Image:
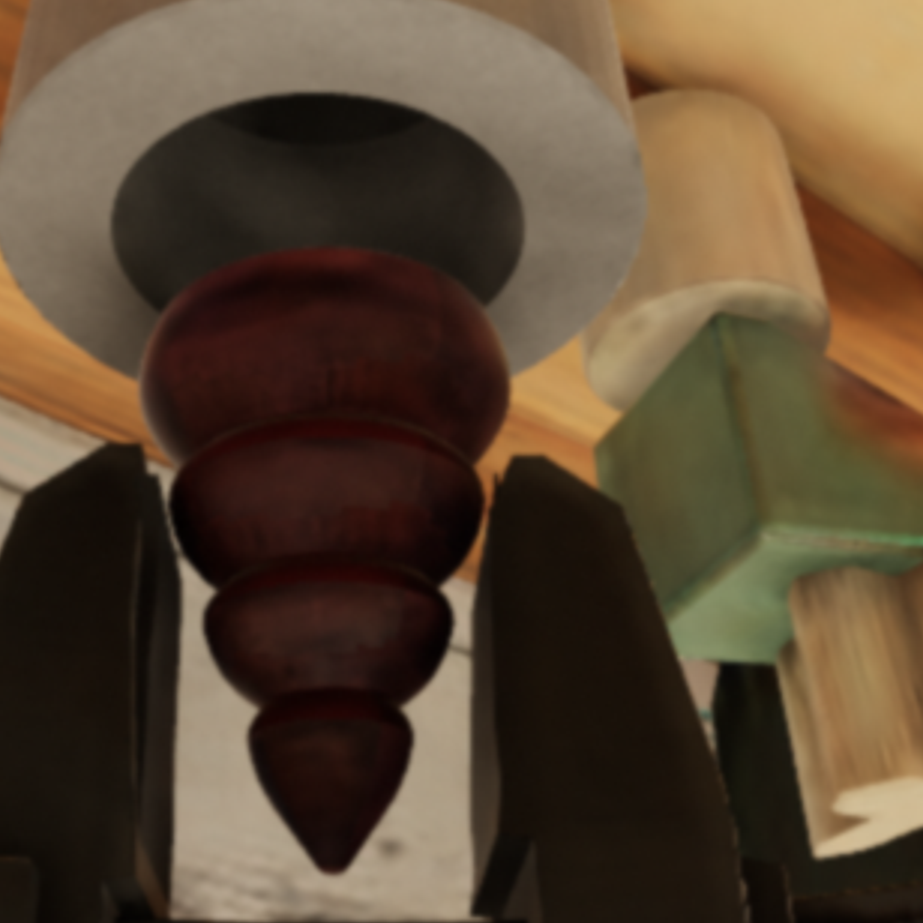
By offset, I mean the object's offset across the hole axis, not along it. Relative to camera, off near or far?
Far

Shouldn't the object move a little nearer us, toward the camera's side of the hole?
Yes

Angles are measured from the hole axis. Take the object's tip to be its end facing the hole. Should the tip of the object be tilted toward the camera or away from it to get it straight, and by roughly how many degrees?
Away from the camera, 4°

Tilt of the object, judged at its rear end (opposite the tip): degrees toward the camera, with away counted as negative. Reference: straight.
-4°

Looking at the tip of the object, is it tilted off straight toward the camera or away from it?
Toward

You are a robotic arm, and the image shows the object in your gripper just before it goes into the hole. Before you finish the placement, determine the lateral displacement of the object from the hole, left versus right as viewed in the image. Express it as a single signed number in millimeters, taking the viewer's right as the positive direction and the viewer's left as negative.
+0.6 mm

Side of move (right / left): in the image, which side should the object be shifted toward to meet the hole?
Left
